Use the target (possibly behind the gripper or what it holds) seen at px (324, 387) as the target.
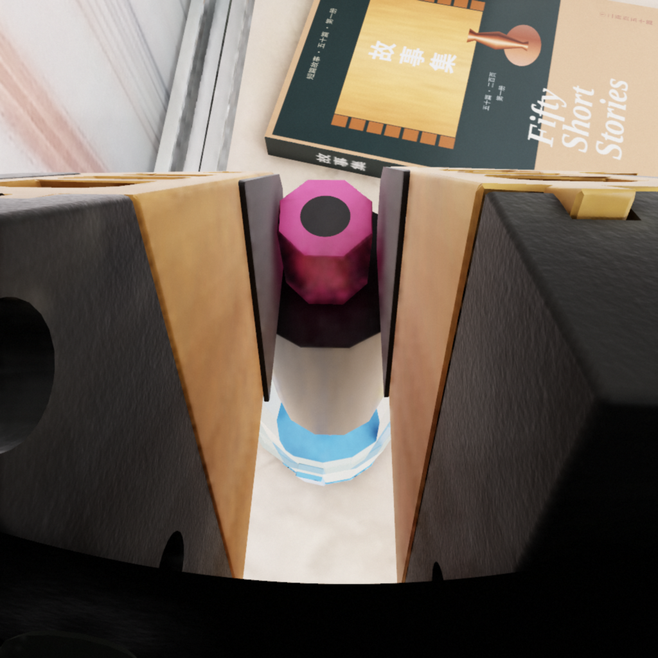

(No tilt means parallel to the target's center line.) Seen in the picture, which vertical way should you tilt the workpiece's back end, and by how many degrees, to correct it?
Down, 6°

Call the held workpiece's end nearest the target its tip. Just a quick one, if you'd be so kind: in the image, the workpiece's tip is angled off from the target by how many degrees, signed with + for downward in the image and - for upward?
+6°

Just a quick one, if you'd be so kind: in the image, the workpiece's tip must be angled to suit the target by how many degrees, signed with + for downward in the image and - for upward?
-6°

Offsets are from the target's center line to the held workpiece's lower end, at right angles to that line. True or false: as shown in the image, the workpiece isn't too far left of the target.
True

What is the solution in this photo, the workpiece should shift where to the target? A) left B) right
A
